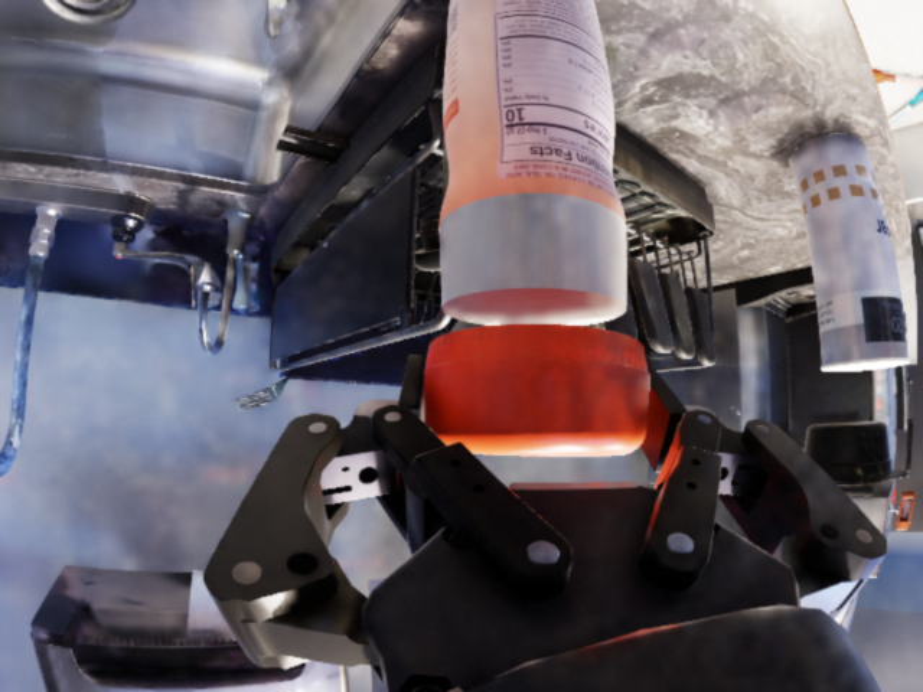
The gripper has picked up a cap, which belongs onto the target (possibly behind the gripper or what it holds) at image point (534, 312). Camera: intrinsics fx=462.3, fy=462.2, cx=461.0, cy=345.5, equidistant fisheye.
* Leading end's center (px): (536,350)
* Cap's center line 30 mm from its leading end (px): (534,440)
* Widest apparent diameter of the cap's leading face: 215 px
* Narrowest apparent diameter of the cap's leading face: 45 px
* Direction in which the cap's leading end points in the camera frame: [0.04, -0.98, 0.21]
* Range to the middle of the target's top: 16.7 cm
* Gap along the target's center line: 15.2 mm
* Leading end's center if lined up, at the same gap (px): (534,354)
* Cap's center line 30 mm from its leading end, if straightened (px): (535,440)
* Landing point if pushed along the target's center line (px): (536,306)
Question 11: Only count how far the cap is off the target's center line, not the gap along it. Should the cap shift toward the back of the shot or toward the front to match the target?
Toward the back
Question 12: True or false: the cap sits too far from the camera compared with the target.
False
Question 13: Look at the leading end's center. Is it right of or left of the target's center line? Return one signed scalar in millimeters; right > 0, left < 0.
0.8
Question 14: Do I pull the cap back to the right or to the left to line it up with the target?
left
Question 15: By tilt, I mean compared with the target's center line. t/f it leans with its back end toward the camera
true
